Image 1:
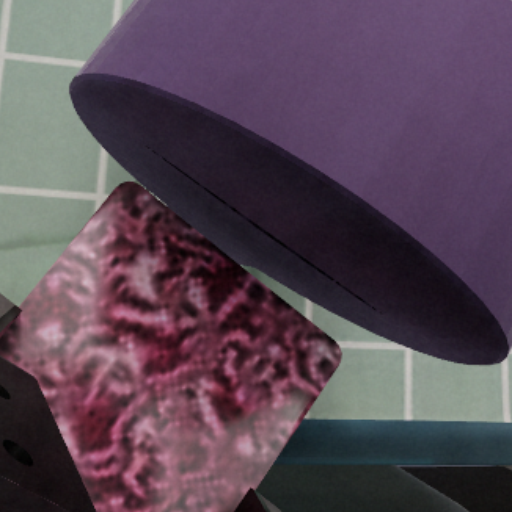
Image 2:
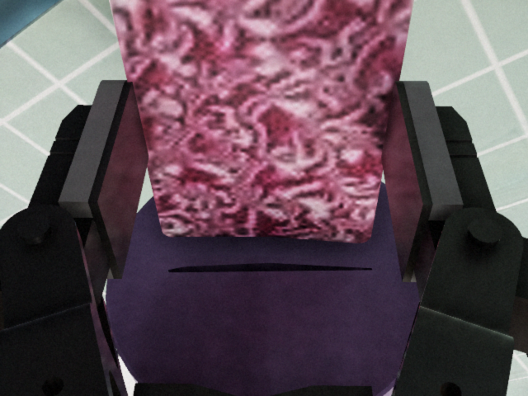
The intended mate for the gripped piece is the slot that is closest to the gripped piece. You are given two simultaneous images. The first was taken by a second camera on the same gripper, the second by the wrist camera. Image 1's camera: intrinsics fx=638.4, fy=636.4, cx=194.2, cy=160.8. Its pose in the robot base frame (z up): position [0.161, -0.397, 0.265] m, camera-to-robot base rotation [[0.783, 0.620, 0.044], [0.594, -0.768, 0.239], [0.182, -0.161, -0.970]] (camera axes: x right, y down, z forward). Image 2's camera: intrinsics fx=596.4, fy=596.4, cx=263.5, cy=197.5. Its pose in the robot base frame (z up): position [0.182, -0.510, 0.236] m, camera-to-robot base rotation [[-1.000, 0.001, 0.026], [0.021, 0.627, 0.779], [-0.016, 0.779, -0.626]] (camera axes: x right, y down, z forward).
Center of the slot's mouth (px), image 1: [263, 230]
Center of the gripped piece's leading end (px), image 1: [238, 263]
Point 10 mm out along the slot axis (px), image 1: [235, 274]
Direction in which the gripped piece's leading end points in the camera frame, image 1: [0.61, -0.77, 0.17]
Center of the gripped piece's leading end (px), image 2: [266, 238]
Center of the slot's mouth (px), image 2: [268, 267]
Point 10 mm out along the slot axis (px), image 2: [266, 246]
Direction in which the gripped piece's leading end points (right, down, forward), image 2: [0.01, 0.68, 0.73]
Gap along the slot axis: 7 mm
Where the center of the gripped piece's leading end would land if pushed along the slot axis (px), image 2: [267, 253]
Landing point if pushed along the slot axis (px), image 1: [257, 232]
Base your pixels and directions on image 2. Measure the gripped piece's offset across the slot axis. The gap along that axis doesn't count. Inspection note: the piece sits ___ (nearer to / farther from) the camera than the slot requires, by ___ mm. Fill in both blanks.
Farther from, 5 mm
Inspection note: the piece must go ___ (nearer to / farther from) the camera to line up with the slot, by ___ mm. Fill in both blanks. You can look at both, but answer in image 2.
Nearer to, 5 mm
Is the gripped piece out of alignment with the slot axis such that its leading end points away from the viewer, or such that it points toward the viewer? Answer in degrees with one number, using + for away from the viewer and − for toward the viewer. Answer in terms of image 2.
-4
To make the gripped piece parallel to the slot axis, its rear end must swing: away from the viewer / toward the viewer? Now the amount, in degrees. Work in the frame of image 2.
Toward, 4 deg
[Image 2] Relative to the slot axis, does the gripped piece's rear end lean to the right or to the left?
Right
